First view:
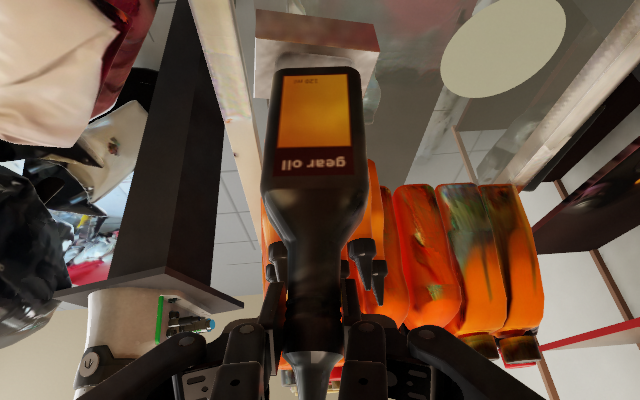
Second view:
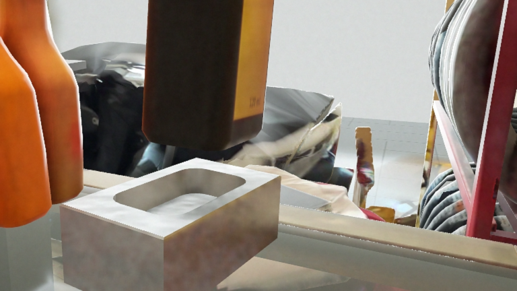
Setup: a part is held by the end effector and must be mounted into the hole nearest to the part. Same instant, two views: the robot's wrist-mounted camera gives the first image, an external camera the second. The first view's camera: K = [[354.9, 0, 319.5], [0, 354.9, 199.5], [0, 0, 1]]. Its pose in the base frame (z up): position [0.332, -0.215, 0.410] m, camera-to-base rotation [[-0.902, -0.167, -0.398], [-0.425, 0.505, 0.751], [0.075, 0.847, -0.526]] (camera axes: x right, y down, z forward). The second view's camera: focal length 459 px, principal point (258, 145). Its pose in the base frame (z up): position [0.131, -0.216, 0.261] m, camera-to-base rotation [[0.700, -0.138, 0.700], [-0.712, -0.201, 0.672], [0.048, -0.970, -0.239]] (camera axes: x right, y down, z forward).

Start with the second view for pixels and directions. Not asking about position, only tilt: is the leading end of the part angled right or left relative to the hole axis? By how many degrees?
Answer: Left, 3 degrees
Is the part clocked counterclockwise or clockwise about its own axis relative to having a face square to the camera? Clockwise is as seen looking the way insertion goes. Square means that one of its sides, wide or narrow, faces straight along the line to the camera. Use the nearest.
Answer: Clockwise
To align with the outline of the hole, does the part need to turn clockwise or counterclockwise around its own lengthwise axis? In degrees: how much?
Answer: Clockwise, 13 degrees
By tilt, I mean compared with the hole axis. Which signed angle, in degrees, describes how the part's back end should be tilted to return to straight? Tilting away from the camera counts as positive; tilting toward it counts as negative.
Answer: -4°
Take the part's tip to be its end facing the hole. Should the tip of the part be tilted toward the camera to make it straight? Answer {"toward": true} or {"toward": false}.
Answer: {"toward": false}
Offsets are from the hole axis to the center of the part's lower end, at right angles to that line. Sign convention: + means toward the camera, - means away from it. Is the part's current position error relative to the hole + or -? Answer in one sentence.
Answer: The error is +.
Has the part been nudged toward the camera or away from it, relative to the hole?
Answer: Toward it
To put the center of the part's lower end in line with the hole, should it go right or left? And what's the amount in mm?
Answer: Left, 9.2 mm
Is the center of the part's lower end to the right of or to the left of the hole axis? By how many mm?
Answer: Right, 9.2 mm
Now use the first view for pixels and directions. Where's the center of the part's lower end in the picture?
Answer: (316, 86)
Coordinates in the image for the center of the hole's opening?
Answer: (314, 75)
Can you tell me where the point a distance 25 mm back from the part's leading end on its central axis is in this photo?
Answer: (316, 112)
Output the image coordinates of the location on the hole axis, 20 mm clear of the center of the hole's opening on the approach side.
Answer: (316, 94)
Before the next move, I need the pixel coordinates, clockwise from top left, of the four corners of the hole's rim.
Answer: (276, 49), (358, 59), (346, 98), (272, 91)
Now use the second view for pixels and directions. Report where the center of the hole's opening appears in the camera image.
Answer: (184, 188)
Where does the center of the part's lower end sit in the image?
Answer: (206, 137)
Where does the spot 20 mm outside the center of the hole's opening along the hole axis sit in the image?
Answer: (184, 143)
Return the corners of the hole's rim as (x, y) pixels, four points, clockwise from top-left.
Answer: (102, 198), (192, 165), (253, 179), (173, 219)
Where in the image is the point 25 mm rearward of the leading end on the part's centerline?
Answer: (211, 77)
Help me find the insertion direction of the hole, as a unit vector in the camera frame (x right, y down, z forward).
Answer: [-0.05, 0.97, 0.24]
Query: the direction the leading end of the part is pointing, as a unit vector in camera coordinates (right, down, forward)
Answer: [-0.09, 0.98, 0.17]
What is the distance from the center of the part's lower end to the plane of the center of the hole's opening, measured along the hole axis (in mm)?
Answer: 24.1 mm
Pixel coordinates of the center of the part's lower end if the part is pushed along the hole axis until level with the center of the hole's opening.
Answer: (205, 192)
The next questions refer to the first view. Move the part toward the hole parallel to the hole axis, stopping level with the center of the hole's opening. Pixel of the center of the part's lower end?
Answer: (314, 63)
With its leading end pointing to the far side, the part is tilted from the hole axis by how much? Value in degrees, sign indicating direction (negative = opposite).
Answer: +1
